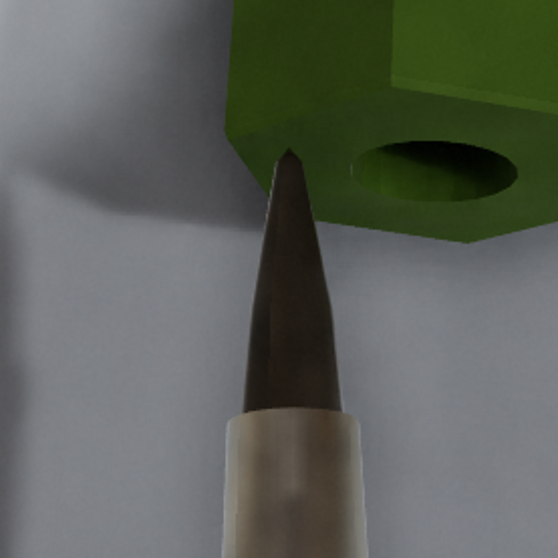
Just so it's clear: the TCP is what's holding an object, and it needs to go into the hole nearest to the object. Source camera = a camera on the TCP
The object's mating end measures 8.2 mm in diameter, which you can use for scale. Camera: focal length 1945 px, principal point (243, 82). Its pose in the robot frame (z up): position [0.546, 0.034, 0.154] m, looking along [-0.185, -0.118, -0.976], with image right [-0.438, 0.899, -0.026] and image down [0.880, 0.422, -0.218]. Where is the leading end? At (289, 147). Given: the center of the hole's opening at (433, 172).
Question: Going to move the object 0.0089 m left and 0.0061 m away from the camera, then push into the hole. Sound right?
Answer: No. That move goes the wrong way. Swing the object's tail end 3.9 degrees left, pivoting on its leading end. Move the object 0.0089 m right and 0.0061 m away from the camera. Then guide it straight in.

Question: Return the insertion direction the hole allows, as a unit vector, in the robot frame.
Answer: [-0.91, -0.38, -0.20]

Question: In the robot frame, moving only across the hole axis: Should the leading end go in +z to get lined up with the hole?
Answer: No

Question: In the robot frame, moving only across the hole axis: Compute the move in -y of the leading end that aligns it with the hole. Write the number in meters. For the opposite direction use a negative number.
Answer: -0.0088

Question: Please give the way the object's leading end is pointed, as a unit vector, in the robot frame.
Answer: [-0.88, -0.44, -0.19]

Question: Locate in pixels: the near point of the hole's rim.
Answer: (437, 140)

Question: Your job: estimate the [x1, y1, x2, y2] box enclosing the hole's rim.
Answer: [350, 140, 517, 202]

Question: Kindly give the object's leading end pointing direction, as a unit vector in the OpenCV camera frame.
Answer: [0.00, -0.92, 0.39]

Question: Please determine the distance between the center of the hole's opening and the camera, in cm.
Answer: 12.3 cm

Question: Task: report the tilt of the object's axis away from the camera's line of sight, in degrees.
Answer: 68.7 degrees

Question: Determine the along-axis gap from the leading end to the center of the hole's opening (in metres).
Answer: 0.0012 m

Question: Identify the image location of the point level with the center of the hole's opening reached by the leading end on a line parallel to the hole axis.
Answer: (290, 129)

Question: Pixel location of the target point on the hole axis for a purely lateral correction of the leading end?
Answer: (433, 190)
